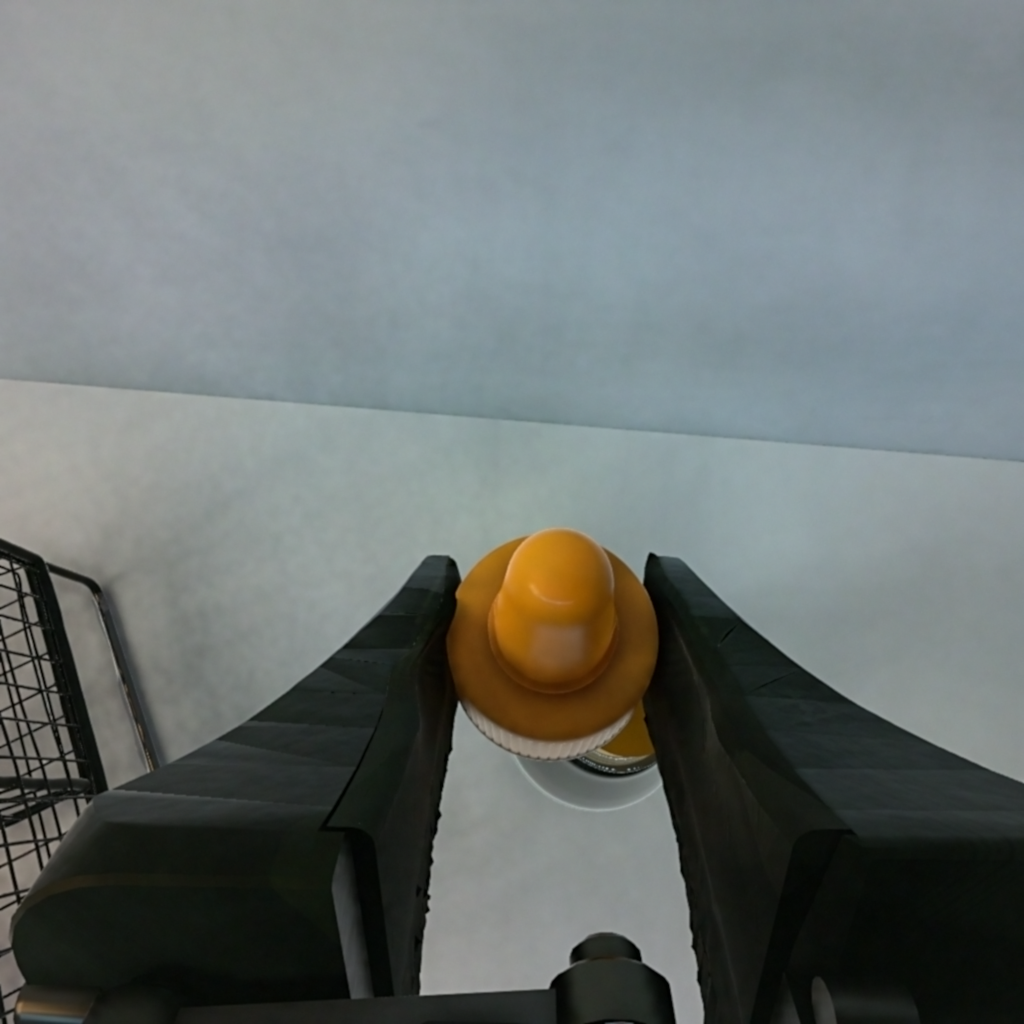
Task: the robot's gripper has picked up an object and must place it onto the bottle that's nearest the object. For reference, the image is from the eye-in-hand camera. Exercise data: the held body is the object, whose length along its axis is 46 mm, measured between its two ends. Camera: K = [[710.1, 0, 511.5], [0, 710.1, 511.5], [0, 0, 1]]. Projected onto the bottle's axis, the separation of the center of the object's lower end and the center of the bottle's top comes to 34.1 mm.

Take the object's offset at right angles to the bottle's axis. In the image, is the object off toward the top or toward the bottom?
Top
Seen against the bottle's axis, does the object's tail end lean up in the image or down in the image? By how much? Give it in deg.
5° up
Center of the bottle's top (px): [628, 692]
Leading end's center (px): [547, 659]
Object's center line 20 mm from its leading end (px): [553, 629]
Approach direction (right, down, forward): [0.01, 0.32, 0.95]
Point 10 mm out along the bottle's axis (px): [635, 688]
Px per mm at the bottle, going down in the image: 4.9
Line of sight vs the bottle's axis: 10°
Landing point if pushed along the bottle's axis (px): [541, 679]
